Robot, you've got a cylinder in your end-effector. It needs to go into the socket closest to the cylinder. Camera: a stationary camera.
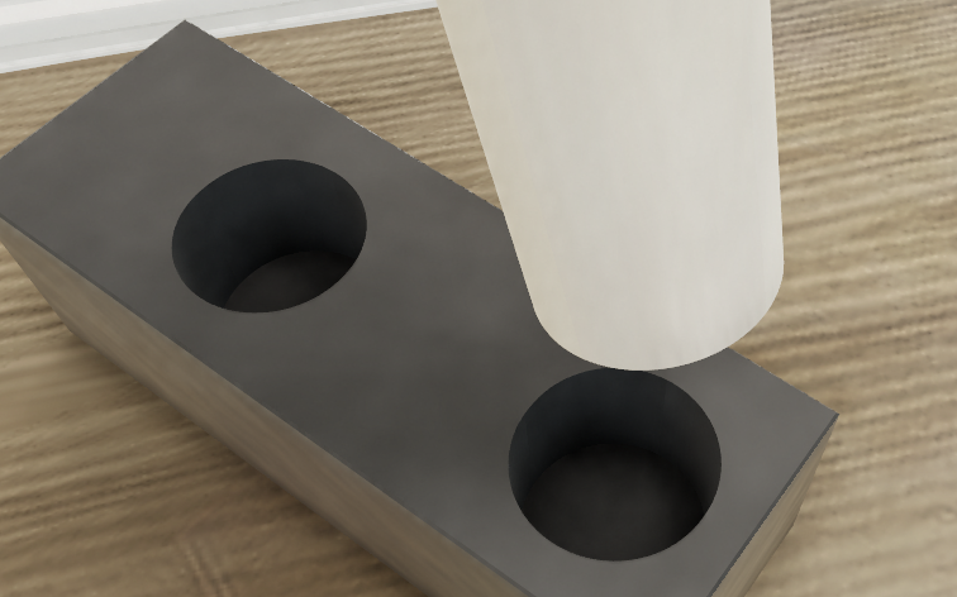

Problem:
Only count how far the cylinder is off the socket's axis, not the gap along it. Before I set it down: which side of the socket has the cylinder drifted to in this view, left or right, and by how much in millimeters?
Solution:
Right, 3.6 millimeters
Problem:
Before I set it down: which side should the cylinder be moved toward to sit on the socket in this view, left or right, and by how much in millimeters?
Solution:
Left, 3.6 millimeters
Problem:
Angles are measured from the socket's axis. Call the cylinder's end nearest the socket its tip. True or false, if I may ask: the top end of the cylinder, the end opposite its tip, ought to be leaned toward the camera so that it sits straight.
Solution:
True
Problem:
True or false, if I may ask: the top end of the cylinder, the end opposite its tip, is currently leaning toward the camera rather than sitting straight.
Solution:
False
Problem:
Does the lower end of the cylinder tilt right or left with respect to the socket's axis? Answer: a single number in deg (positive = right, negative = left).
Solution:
11
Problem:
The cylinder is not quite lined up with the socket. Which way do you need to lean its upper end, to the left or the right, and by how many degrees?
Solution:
To the right, 11°
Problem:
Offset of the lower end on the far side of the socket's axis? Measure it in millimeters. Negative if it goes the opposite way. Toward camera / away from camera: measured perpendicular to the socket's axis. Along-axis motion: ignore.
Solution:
6.5
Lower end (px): [655, 270]
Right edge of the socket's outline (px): [722, 466]
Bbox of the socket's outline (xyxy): [509, 367, 721, 560]
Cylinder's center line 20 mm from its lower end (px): [628, 136]
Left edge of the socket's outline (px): [508, 452]
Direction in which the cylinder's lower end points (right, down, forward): [0.16, 0.60, 0.78]
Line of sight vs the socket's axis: 26°
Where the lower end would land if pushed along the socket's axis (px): [642, 421]
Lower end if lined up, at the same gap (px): [621, 315]
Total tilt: 13°
